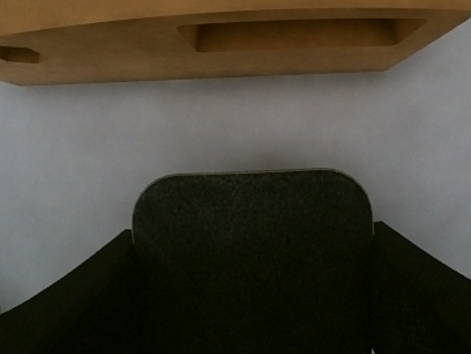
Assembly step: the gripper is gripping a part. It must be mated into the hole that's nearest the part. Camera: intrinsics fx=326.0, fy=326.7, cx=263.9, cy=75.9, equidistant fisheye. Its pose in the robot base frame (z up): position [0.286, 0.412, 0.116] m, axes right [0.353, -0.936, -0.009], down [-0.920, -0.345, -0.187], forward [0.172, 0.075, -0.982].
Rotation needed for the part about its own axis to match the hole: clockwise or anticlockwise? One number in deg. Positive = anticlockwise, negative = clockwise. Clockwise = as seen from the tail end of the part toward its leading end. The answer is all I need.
2
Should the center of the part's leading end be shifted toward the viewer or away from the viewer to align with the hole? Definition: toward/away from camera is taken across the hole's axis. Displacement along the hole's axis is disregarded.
Toward
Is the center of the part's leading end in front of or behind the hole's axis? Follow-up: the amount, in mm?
4 mm behind
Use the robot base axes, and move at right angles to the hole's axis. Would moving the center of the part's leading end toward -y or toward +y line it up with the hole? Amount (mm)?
12 mm -y
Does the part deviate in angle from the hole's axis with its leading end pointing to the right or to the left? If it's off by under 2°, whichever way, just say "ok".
ok
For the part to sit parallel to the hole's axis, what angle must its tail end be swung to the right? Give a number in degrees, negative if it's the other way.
-1
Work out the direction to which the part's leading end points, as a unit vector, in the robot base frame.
[0.91, 0.40, -0.07]
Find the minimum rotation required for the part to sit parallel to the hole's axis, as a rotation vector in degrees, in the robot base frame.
[2, -4, -1]
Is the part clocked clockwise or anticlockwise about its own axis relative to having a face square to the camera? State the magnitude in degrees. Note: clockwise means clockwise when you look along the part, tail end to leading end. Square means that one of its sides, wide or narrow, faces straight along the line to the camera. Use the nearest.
1° anticlockwise
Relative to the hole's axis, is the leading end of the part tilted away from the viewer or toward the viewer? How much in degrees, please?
4° away
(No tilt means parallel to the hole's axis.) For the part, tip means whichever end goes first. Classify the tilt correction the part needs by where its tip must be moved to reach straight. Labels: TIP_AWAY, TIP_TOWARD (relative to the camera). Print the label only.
TIP_TOWARD
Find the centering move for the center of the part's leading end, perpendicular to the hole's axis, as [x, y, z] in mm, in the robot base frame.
[5.2, -12.4, 4.7]
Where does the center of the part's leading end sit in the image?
(249, 170)
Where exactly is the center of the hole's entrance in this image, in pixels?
(303, 35)
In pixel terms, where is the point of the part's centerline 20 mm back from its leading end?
(253, 255)
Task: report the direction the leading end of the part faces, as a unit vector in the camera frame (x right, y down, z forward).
[-0.05, -0.96, 0.26]
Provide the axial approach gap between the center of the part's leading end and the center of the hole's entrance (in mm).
29
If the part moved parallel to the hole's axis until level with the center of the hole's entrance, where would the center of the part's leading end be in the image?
(245, 44)
